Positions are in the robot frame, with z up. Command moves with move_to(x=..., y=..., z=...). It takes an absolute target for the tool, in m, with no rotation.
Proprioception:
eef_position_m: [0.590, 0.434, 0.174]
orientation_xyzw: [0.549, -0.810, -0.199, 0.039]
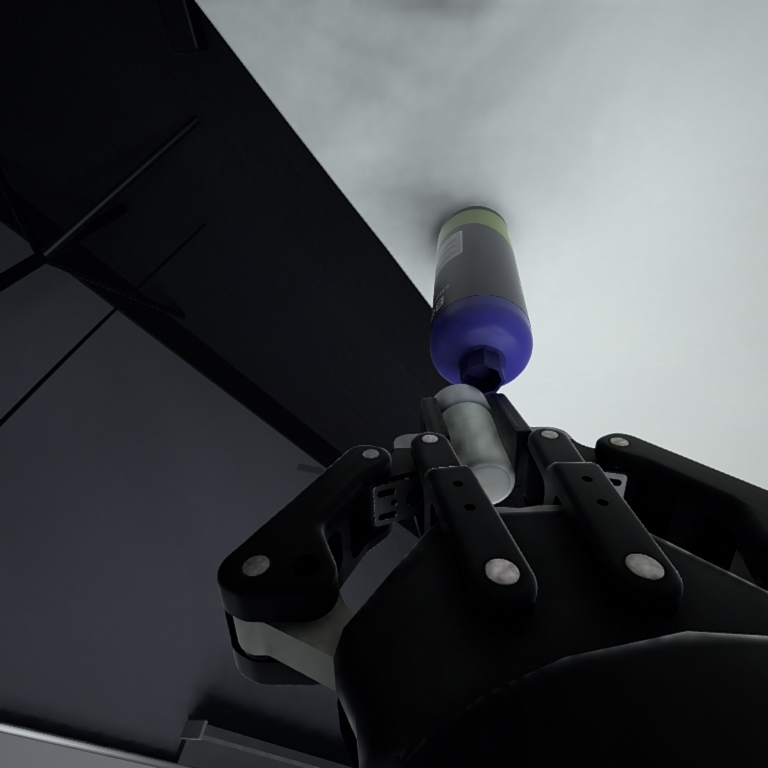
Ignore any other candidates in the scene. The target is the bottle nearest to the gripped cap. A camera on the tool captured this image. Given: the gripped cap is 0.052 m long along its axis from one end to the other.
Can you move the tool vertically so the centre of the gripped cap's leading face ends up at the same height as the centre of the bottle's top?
move_to(x=0.590, y=0.434, z=0.159)
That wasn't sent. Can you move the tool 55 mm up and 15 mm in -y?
move_to(x=0.590, y=0.419, z=0.229)
